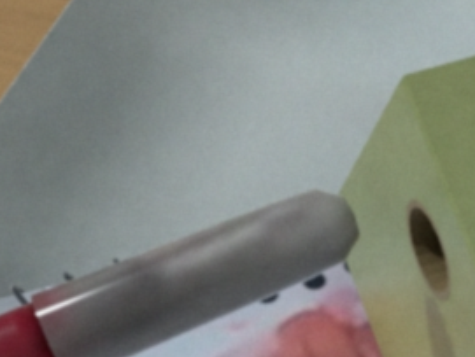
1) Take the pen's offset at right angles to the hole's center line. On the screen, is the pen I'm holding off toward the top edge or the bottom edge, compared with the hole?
top
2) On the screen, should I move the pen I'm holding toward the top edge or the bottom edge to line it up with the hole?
bottom
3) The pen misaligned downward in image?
No
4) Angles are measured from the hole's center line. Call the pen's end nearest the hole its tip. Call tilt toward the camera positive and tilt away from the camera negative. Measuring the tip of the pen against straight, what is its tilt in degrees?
+6.6°
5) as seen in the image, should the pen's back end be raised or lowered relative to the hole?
it should be raised.
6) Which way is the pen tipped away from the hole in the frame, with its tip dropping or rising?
rising
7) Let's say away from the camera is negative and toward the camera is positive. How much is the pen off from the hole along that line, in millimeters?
-1.5 mm
